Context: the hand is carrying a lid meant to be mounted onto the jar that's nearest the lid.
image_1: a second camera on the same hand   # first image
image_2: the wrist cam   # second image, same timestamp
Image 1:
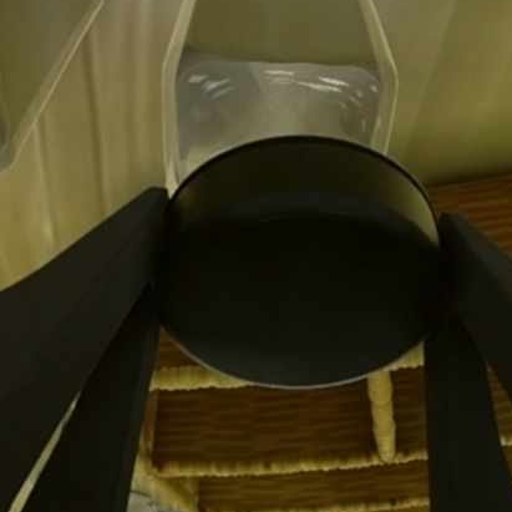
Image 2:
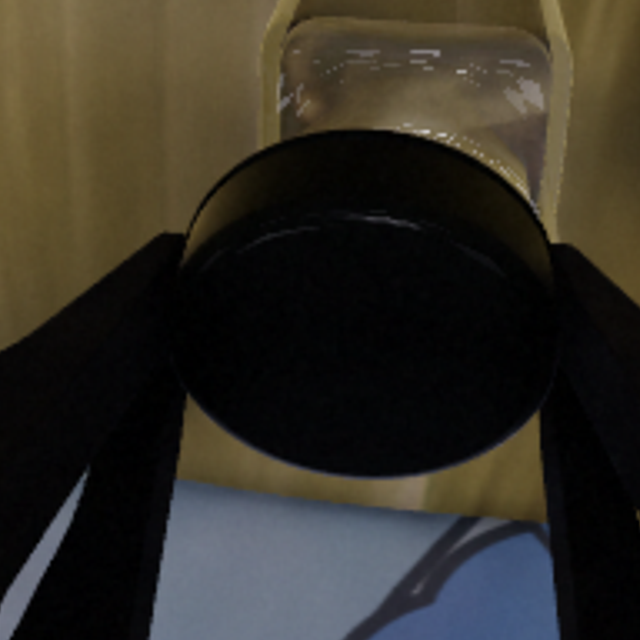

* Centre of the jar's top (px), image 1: (274, 230)
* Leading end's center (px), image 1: (298, 248)
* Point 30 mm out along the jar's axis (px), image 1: (273, 394)
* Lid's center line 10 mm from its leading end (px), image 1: (300, 297)
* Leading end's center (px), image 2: (368, 284)
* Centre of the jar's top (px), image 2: (403, 258)
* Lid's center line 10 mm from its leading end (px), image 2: (361, 344)
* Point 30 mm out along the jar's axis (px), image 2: (388, 446)
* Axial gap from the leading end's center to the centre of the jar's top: 4.4 mm
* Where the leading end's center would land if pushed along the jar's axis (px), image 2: (370, 261)
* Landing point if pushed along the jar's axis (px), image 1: (298, 227)
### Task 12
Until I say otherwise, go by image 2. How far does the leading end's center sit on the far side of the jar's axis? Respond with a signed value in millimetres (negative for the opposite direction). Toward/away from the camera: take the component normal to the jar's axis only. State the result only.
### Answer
1.0
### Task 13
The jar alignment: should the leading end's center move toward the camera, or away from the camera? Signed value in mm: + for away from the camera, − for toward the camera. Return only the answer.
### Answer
-1.0
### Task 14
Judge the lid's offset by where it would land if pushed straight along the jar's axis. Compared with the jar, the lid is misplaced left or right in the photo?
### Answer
Left
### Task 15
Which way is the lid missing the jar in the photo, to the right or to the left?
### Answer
It's missing it to the left.
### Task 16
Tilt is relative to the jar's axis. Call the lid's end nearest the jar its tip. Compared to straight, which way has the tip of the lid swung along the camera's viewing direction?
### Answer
Toward the camera
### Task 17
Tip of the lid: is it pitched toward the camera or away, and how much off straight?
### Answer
Toward, 2°
